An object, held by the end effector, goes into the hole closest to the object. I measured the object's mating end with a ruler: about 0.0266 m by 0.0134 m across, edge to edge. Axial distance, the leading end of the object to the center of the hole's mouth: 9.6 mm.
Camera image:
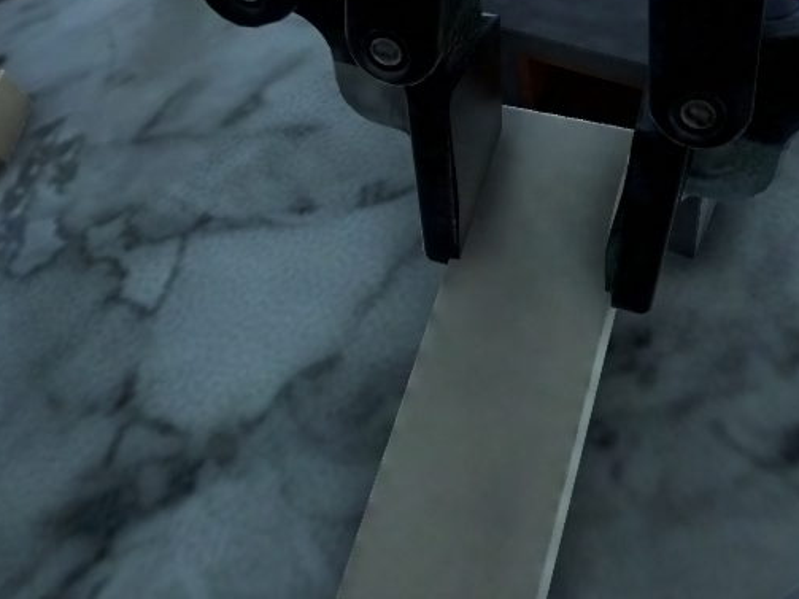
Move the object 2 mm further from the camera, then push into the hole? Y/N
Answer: No. Tilt the object's tail end 13° to the left and 11° nearer to the camera, pivoting on its leading end. Roll it 2° anticlockwise, as seen from its tail end. Then make that move, and guide it straight in.

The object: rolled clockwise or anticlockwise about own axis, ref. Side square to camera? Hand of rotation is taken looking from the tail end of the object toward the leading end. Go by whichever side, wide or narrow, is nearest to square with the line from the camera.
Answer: Anticlockwise

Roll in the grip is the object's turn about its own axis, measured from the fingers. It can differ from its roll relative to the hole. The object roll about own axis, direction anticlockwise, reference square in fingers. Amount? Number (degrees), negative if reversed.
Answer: 3
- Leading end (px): (577, 133)
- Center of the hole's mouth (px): (596, 103)
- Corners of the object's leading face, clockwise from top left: (499, 102), (651, 131), (651, 163), (512, 135)
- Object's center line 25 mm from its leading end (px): (539, 267)
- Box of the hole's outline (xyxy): [527, 57, 668, 148]
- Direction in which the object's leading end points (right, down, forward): [0.28, -0.88, 0.38]
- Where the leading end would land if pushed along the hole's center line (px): (598, 96)
